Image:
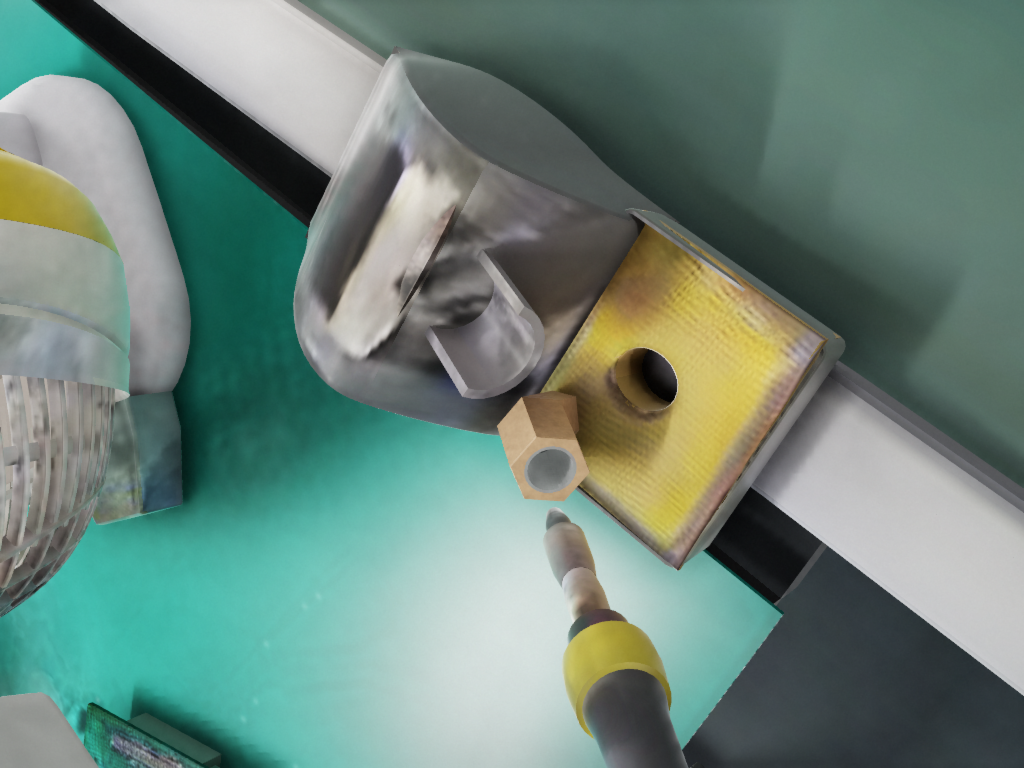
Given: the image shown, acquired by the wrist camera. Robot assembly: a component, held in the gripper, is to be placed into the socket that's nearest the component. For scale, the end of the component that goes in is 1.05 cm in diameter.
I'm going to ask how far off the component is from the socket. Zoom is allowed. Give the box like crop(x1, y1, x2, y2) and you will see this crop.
crop(430, 380, 670, 620)
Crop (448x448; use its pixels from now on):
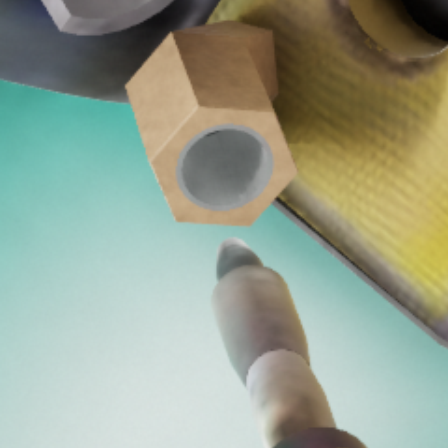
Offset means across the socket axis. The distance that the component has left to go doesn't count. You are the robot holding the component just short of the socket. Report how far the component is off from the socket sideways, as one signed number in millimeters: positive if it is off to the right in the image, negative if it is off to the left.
-3 mm
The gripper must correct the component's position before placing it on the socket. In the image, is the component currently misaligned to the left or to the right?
To the left
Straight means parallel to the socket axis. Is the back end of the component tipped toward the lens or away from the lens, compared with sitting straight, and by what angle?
Toward the lens, 5°
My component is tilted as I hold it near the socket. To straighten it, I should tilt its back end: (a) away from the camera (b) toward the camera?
a
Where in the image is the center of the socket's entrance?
(224, 167)
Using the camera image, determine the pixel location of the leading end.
(230, 245)
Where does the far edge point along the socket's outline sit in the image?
(237, 202)
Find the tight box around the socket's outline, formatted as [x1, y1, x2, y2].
[181, 129, 267, 205]
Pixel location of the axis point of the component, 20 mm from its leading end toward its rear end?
(255, 313)
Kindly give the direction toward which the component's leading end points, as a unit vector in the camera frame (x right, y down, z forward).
[-0.13, -0.35, 0.93]
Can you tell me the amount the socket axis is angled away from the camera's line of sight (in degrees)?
31
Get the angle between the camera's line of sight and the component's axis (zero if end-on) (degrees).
28
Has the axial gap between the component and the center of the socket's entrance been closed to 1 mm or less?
No
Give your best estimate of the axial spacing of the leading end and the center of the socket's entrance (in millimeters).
20
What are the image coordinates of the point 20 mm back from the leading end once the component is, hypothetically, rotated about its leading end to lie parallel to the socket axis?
(258, 325)
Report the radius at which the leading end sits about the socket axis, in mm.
3
